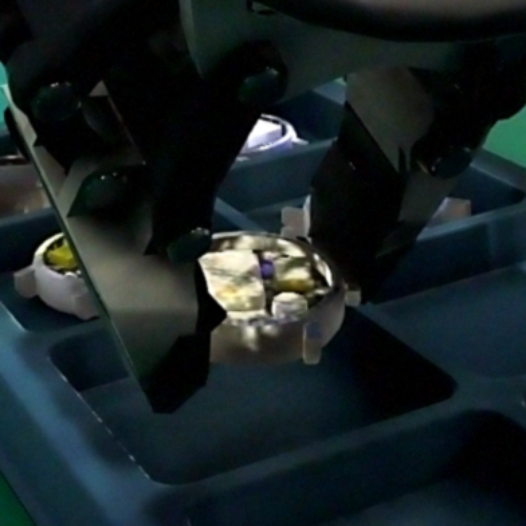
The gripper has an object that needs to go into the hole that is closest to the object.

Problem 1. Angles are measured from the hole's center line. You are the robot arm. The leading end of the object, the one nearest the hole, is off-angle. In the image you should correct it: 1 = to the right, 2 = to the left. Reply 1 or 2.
1
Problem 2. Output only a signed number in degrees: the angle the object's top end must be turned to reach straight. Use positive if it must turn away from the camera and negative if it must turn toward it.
5
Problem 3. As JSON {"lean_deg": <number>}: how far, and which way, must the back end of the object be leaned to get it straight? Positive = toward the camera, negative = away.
{"lean_deg": -5}
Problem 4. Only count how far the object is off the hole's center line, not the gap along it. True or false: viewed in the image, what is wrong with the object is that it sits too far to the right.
True
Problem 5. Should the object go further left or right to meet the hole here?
left
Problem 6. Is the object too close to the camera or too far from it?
Too far
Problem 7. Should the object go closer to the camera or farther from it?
Closer
